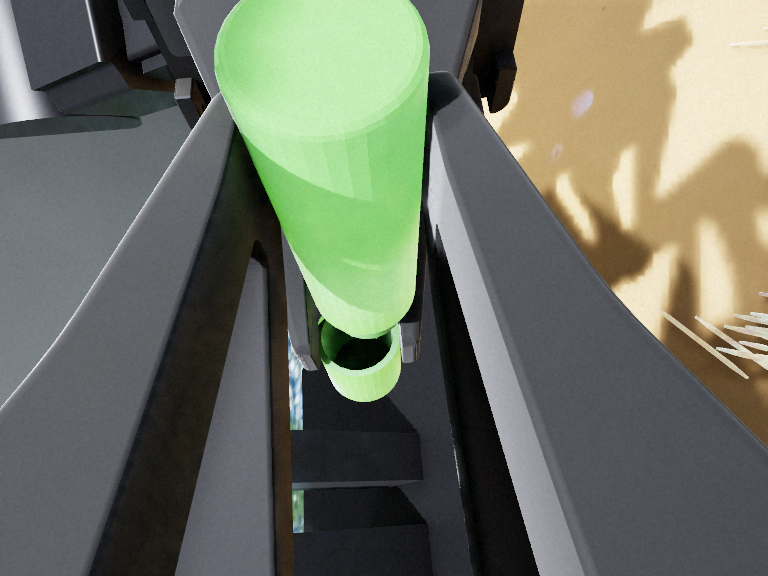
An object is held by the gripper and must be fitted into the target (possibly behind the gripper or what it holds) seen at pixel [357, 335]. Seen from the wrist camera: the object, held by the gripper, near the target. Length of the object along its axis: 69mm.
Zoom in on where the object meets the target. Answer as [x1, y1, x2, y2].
[200, 110, 500, 410]
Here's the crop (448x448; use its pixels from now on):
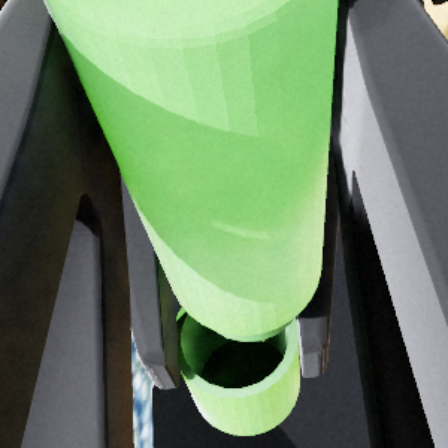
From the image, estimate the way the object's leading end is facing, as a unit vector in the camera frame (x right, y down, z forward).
[0.03, 0.36, 0.93]
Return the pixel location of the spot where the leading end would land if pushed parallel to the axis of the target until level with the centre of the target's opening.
(255,324)
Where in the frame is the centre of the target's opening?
(234,336)
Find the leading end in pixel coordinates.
(249,289)
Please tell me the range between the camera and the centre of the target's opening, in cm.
12.4 cm
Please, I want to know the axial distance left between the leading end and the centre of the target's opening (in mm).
13 mm
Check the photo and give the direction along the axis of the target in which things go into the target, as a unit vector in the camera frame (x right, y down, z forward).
[0.04, 0.42, 0.91]
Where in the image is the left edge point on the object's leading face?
(195,300)
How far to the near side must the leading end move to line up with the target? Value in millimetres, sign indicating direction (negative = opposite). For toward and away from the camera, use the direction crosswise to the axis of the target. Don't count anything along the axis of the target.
1
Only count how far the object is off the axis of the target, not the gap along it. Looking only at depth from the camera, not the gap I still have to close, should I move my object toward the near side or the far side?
Toward the near side.
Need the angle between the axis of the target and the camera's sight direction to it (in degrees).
21°
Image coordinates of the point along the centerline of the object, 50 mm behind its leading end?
(211,78)
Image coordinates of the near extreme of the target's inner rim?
(244,387)
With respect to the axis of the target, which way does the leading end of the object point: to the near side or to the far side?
Far side
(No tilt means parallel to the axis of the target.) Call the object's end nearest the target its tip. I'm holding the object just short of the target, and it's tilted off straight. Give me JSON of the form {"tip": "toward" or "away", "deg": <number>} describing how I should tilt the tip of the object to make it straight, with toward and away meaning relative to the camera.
{"tip": "toward", "deg": 4}
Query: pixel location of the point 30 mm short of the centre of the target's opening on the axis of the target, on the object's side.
(214,247)
